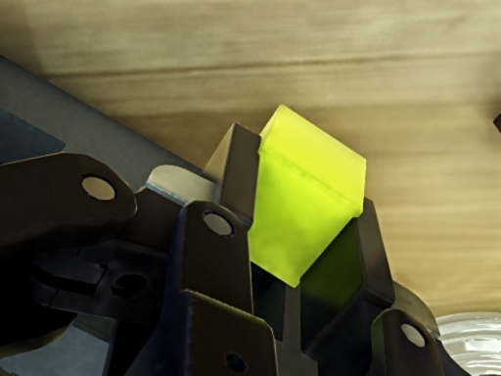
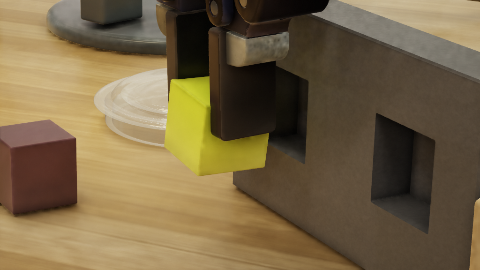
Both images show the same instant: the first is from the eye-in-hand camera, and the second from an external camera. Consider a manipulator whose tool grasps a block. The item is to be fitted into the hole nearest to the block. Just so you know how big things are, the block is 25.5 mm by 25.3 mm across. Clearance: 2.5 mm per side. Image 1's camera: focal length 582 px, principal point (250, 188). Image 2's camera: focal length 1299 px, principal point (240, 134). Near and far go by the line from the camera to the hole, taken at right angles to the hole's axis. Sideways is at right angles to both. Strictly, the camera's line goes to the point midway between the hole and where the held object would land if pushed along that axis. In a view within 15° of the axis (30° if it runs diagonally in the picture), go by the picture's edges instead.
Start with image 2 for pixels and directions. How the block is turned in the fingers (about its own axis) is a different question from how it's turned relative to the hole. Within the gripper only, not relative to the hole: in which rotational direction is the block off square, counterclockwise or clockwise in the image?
Clockwise
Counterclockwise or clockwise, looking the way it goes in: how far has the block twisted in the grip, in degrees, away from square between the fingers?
clockwise, 7.3 degrees
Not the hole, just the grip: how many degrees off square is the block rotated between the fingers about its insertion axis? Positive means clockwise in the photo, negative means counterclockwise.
7.3°
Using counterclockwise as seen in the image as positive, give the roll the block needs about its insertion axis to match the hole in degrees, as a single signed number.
6.2
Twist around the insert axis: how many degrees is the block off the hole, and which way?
6.2°, clockwise
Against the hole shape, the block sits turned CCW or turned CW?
CW
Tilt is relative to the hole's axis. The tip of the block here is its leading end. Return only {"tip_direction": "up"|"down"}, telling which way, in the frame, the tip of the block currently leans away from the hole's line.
{"tip_direction": "down"}
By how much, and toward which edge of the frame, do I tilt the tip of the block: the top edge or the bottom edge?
2.0° toward the top edge
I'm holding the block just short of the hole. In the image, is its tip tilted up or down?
Down
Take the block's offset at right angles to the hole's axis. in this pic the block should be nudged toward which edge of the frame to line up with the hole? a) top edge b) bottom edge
a
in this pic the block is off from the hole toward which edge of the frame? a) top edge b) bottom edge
b
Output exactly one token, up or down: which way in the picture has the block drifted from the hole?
down
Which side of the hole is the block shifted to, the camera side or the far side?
The camera side, 1.9 mm.
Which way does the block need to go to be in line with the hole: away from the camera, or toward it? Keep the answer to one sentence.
It needs to go away from the camera.
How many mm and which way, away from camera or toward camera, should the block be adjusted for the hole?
1.9 mm away from the camera.
